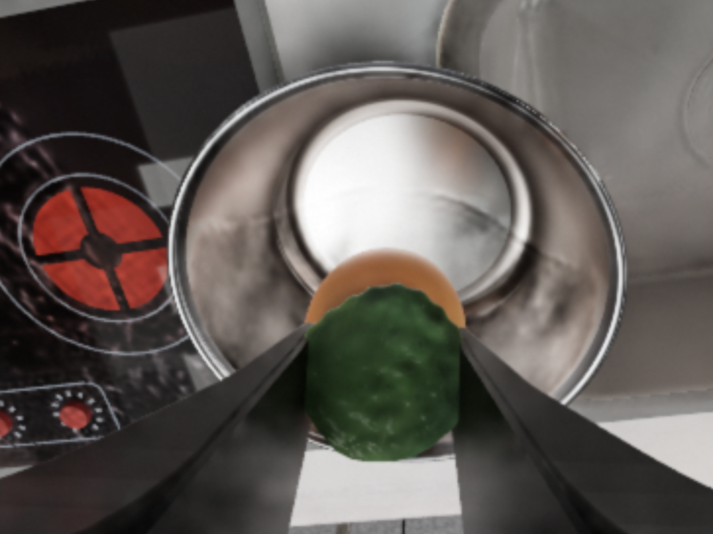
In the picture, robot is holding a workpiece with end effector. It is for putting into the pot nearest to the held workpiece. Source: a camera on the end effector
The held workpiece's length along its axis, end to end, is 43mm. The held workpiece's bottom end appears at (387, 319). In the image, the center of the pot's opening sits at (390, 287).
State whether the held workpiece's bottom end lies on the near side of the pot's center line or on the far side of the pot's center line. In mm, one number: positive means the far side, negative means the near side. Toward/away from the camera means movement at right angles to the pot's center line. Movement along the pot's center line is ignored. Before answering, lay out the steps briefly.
Leading end at (387, 319), pot at (390, 287)
Gap along the axis ≈ 7.7 mm
Pushed straight in, it lands at (390, 301)
Its miss has a component of 14.6 px to the far side
Scale that way ≈ 3.26 px/mm
Offset = 14.6 / 3.26 = 4.5 mm
Answer: +4.5
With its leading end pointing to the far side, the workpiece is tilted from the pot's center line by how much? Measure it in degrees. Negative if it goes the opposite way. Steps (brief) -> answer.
Leading end at (387, 319)
30 mm back along its center line: (381, 357)
If it were straight, that would be at (372, 410)
The difference has a component of 45.8 px to the near side
At about 4.03 px/mm, that's 45.8 / 4.03 = 11.4 mm
Its tail end leans asin(11.4 / 30) = 22° that way, so its leading end points to the far side
Answer: +22
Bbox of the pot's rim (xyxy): [177, 75, 613, 451]
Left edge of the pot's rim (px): (176, 250)
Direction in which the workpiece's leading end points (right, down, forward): [0.00, 0.04, 1.00]
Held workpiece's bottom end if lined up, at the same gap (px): (387, 304)
